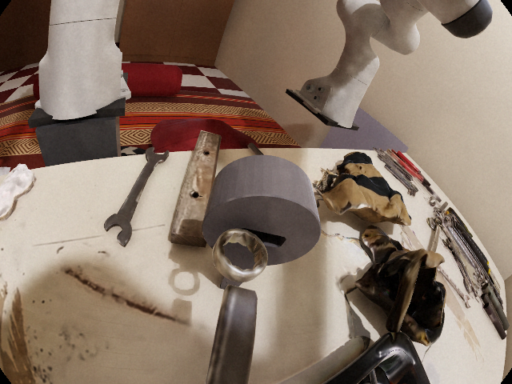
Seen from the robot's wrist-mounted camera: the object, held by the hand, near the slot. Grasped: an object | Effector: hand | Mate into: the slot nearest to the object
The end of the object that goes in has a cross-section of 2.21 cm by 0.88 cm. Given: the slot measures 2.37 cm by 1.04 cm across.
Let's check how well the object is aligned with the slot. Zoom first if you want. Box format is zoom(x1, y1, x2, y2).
zoom(110, 134, 360, 384)
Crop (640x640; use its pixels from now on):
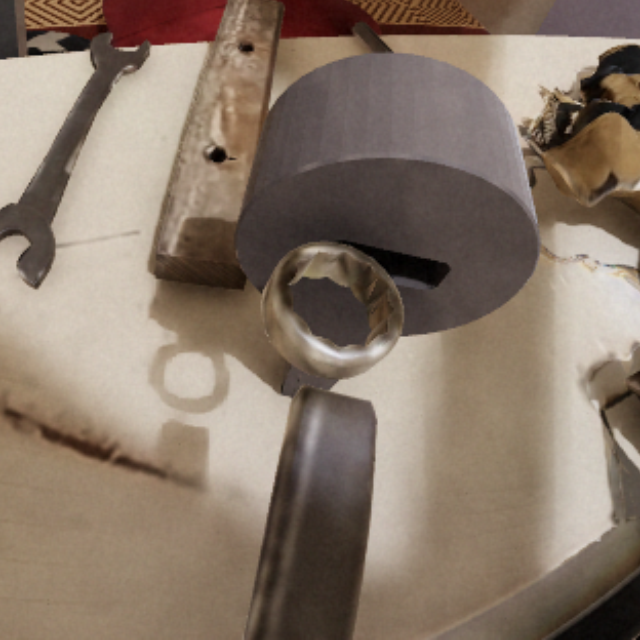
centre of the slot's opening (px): [387, 267]
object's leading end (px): [342, 254]
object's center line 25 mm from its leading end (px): [317, 390]
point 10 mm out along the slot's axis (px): [386, 312]
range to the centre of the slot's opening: 10.5 cm
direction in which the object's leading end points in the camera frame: [0.12, -0.67, 0.73]
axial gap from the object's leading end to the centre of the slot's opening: 5 mm
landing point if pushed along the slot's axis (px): [344, 230]
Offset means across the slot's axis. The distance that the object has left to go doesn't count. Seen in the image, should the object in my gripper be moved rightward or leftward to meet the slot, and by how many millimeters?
Rightward, 8 mm
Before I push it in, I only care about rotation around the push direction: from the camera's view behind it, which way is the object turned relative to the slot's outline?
Clockwise
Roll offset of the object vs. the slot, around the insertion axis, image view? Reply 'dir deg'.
cw 5
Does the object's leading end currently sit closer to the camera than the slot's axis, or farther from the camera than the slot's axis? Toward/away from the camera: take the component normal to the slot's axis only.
closer
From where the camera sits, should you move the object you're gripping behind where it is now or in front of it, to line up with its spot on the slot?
Behind
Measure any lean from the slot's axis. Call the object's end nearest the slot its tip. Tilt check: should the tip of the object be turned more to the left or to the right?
left
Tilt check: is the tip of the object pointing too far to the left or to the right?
right
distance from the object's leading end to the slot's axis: 13 mm
